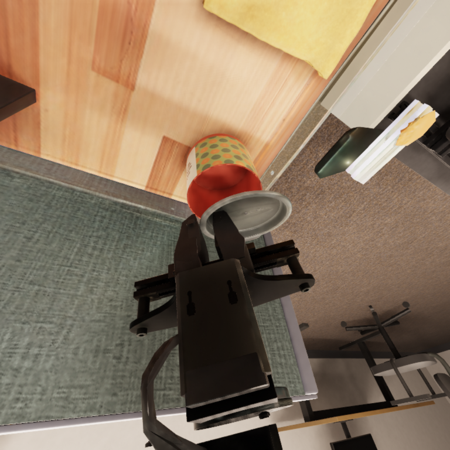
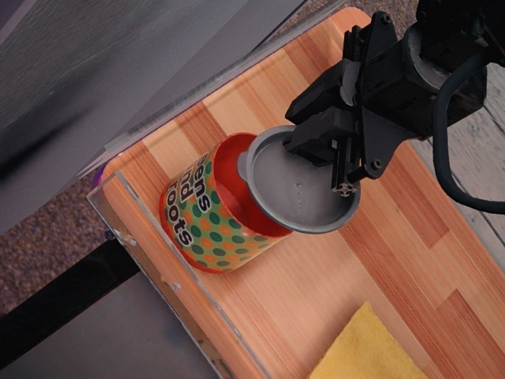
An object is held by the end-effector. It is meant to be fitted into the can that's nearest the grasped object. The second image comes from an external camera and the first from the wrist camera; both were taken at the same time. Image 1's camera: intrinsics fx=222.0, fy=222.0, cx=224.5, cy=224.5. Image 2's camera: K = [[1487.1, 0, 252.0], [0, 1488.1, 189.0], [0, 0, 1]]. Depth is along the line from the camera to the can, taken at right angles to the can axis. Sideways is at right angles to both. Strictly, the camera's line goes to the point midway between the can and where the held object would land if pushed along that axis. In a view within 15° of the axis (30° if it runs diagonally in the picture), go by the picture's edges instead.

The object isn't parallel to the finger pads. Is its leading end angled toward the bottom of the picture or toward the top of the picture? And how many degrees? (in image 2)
4° down

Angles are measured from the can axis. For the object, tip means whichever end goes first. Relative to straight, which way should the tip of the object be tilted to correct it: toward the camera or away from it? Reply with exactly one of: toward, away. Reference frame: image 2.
toward

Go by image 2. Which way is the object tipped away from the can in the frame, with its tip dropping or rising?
dropping
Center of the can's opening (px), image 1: [225, 197]
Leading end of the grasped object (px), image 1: [244, 213]
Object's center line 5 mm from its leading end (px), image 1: [245, 218]
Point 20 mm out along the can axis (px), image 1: [228, 213]
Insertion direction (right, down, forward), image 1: [-0.13, -0.71, 0.69]
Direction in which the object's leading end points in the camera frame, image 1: [-0.17, -0.87, 0.46]
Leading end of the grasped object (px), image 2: [299, 184]
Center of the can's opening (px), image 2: [259, 184]
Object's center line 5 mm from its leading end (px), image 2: [302, 179]
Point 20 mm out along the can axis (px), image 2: [281, 169]
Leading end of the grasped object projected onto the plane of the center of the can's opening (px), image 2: [266, 205]
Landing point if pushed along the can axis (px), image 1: [237, 189]

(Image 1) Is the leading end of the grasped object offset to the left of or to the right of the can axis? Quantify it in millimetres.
11.5 mm right

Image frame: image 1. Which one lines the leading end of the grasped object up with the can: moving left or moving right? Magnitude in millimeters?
11.5 mm left
